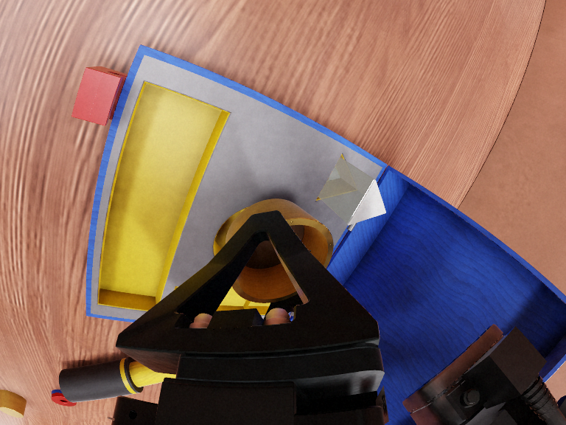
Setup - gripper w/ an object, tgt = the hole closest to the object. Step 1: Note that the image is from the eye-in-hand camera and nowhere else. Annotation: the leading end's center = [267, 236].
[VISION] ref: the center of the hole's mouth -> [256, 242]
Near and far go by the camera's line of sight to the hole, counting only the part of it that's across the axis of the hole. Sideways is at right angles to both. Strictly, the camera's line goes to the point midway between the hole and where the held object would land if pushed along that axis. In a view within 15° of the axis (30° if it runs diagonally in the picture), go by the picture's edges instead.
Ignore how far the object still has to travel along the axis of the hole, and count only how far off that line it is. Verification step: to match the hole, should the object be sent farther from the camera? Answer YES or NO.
YES
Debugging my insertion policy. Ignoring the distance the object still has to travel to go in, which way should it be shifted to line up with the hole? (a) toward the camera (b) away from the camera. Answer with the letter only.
b
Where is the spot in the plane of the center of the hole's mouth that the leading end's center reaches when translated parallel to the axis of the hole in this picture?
[257, 220]
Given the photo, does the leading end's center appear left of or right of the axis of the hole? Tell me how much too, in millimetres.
Right, 8 mm
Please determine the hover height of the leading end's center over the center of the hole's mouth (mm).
18 mm
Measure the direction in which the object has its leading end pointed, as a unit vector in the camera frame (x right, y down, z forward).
[-0.38, -0.52, 0.76]
